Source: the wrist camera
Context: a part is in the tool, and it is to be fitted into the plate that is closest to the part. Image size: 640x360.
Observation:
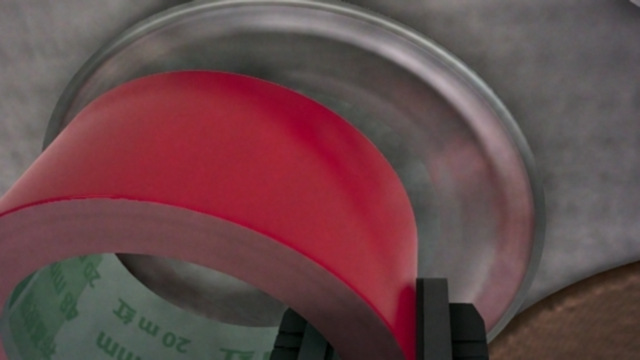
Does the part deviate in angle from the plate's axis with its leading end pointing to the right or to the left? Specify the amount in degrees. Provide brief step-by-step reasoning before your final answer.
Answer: Leading end at (231, 236)
30 mm back along its center line: (199, 322)
If it were straight, that would be at (202, 317)
The difference has a component of 1.6 px to the left
At about 4.29 px/mm, that's 1.6 / 4.29 = 0.4 mm
Its back end leans asin(0.4 / 30) = 1° that way, so its leading end points to the right
So: 1° right
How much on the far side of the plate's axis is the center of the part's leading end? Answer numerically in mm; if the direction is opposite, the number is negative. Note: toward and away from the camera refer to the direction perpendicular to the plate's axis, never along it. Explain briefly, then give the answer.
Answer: Leading end at (231, 236), plate at (285, 244)
Gap along the axis ≈ 4.4 mm
Pushed straight in, it lands at (235, 227)
Its miss has a component of 2.8 px nearer to the camera
Scale that way ≈ 2.7 px/mm
Offset = 2.8 / 2.7 = 1.0 mm
So: -1.0
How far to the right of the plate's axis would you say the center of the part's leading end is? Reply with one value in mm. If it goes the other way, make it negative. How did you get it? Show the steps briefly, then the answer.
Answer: Leading end at (231, 236), plate at (285, 244)
Gap along the axis ≈ 4.4 mm
Pushed straight in, it lands at (235, 227)
Its miss has a component of 53.1 px to the left
Scale that way ≈ 3.53 px/mm
Offset = 53.1 / 3.53 = 15.0 mm
So: -15.0
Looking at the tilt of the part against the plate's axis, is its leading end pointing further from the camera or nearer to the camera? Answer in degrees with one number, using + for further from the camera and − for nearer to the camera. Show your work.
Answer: Leading end at (231, 236)
30 mm back along its center line: (199, 322)
If it were straight, that would be at (202, 317)
The difference has a component of 6.4 px further from the camera
At about 2.89 px/mm, that's 6.4 / 2.89 = 2.2 mm
Its back end leans asin(2.2 / 30) = 4° that way, so its leading end points nearer to the camera
So: -4
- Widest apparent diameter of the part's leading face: 375 px
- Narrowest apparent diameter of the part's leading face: 268 px
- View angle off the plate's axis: 41°
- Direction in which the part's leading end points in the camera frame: [0.14, -0.60, 0.79]
